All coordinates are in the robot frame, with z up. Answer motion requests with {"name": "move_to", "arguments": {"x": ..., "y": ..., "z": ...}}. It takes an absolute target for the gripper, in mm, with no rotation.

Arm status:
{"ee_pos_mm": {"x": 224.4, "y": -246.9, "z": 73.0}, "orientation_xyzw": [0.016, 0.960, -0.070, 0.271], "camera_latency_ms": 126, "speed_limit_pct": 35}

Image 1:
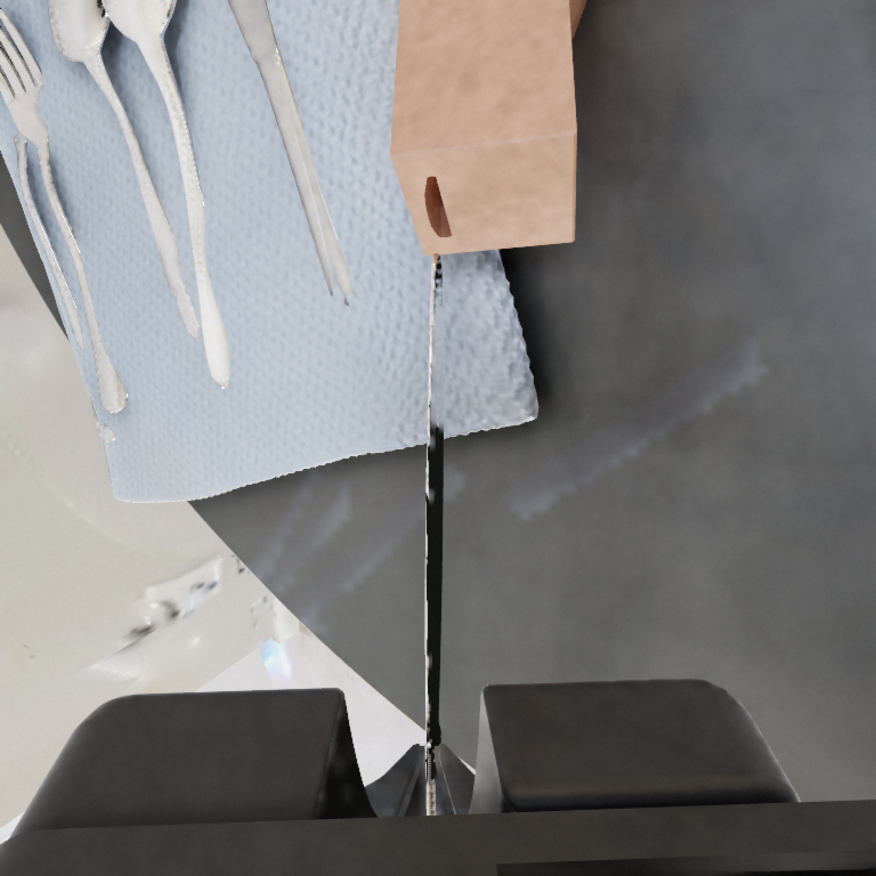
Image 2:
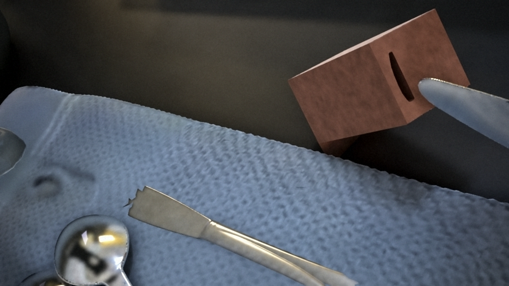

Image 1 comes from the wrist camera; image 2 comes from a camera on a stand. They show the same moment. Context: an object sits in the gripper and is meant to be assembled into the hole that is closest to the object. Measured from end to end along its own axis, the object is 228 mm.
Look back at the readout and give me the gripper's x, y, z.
{"x": 224.4, "y": -246.9, "z": 73.0}
